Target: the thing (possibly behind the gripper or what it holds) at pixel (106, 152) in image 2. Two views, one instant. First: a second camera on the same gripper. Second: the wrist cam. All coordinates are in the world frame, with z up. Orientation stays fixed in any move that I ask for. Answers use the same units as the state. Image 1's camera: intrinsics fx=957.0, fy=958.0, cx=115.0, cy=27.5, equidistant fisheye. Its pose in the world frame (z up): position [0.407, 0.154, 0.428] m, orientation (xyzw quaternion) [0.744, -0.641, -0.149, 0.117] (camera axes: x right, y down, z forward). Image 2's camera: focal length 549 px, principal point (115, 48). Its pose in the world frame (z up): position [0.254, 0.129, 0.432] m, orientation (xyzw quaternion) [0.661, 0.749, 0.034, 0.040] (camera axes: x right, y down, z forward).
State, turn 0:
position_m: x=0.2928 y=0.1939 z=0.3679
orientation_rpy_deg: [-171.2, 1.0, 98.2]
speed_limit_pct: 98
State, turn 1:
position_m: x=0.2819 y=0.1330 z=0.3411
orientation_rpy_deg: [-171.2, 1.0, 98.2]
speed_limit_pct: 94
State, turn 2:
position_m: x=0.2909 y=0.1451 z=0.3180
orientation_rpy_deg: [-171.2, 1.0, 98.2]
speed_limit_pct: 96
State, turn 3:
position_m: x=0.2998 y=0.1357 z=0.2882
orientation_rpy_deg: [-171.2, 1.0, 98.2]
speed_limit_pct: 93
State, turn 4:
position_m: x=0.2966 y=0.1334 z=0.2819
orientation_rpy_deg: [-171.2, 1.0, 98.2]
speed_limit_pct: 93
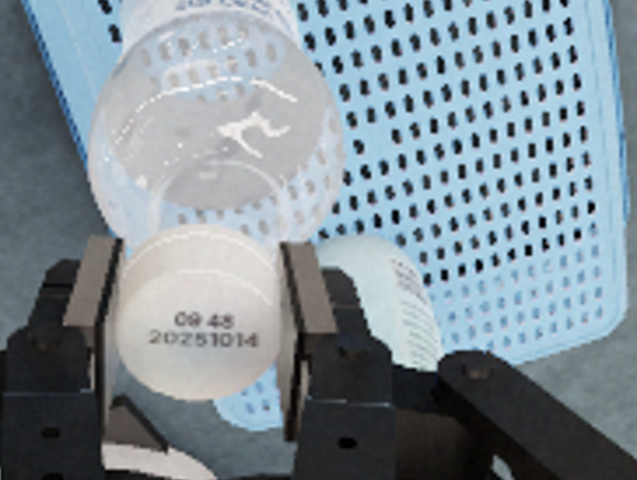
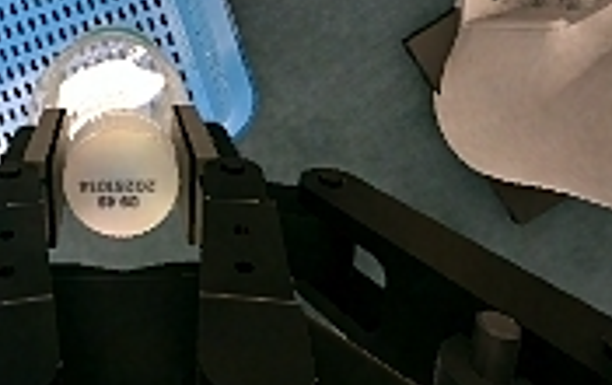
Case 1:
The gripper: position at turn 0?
x=0.2928 y=0.1939 z=0.3679
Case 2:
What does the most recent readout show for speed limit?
93%
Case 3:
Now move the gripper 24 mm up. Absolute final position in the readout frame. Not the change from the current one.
x=0.2966 y=0.1334 z=0.3059
